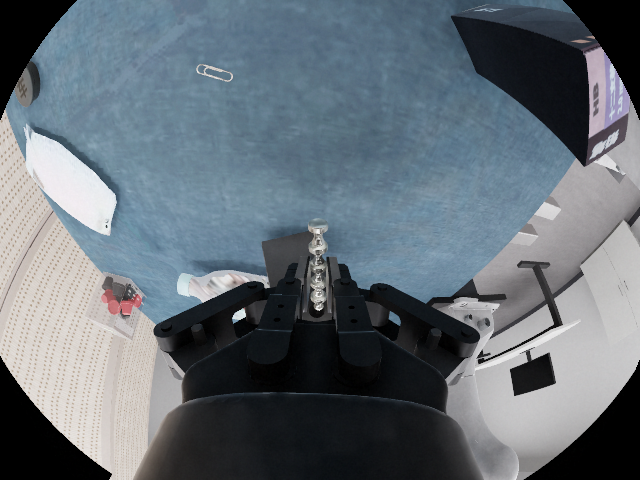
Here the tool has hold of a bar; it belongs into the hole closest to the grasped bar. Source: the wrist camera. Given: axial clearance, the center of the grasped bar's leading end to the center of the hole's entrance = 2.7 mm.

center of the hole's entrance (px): (316, 310)
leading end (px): (318, 307)
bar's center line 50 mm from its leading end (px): (318, 260)
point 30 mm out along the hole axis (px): (316, 294)
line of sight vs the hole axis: 23°
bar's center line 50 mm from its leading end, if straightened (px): (318, 276)
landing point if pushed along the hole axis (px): (318, 308)

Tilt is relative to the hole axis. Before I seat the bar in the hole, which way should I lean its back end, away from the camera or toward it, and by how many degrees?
Toward the camera, by 15 degrees.

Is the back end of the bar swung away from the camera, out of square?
Yes

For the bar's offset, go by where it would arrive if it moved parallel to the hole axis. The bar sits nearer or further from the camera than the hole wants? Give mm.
Further, 1.7 mm.
